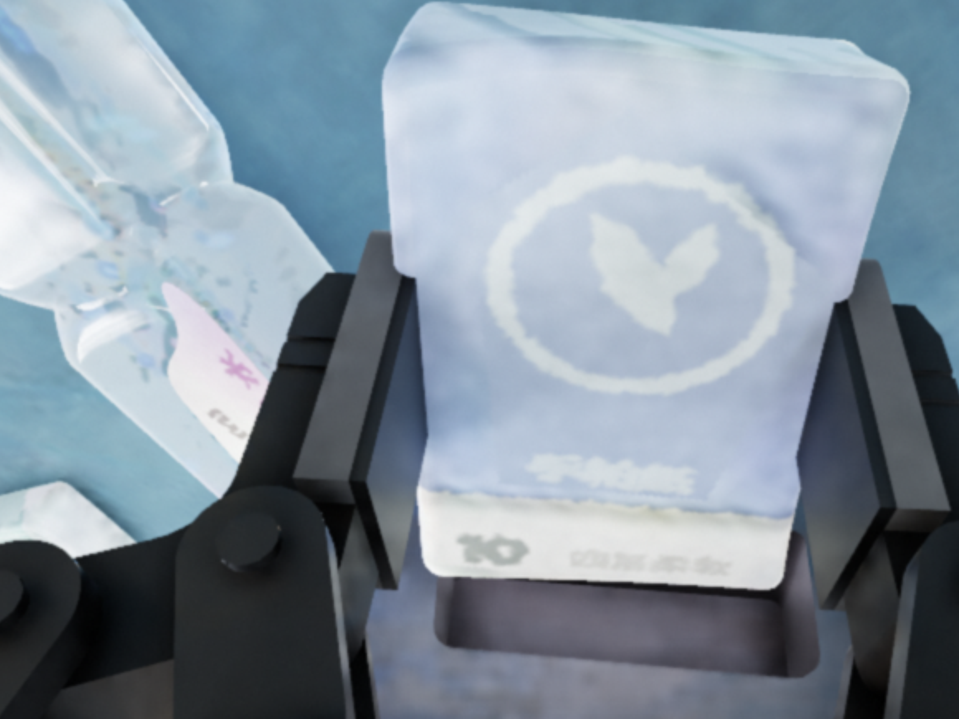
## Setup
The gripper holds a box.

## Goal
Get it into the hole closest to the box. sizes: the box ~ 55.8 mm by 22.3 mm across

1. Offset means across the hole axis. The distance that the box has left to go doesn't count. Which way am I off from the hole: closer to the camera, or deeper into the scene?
Deeper into the scene.
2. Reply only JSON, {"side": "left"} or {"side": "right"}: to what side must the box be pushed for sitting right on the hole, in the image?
{"side": "right"}
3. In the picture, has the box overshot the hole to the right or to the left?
It has overshot to the left.
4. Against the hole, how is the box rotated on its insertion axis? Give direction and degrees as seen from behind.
Anticlockwise 2.1°
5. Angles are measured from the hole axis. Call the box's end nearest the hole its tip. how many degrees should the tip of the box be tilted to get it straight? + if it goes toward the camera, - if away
-6.4°
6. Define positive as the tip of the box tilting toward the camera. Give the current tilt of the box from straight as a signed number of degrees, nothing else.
6.4
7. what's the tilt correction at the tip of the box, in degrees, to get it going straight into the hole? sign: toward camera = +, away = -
-6.4°
